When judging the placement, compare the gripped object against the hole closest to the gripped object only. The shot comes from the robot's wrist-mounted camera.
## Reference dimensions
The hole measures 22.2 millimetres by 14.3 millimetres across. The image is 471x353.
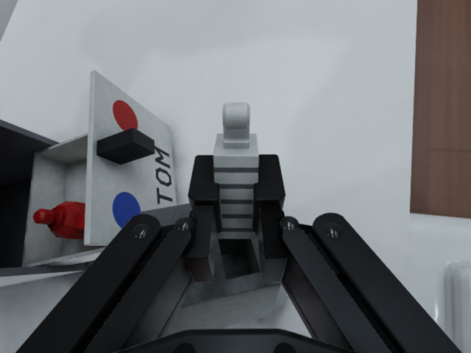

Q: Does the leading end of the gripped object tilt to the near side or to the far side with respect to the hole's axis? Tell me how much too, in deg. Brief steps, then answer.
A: If it were straight, the gripped object would be seen about 34° from end-on
It's seen about 48° from end-on
Its tail end leans 48 - 34 = 14° to the far side, so its leading end points to the near side
Answer: near side, 14°
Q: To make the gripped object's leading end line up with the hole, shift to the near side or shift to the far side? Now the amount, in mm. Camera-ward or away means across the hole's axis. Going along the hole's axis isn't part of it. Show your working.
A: Leading end at (236, 217), hole at (237, 250)
Gap along the axis ≈ 29.5 mm
Pushed straight in, it lands at (236, 256)
Its miss has a component of 5.9 px to the near side
Scale that way ≈ 2.19 px/mm
Offset = 5.9 / 2.19 = 2.7 mm
Answer: far side, 2.7 mm
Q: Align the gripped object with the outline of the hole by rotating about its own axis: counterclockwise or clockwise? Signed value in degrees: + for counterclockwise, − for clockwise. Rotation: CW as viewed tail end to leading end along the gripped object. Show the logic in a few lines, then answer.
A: Across its leading end, its midline runs from (218, 217) to (254, 217)
Matched to the hole, that would run from (219, 220) to (253, 215)
So it's rolled about 13° clockwise
Answer: 13
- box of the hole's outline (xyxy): [216, 225, 260, 279]
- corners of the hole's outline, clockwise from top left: (216, 231), (247, 225), (260, 271), (225, 279)
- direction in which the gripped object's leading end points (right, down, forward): [0.00, 0.83, 0.55]
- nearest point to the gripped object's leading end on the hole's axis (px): (237, 210)
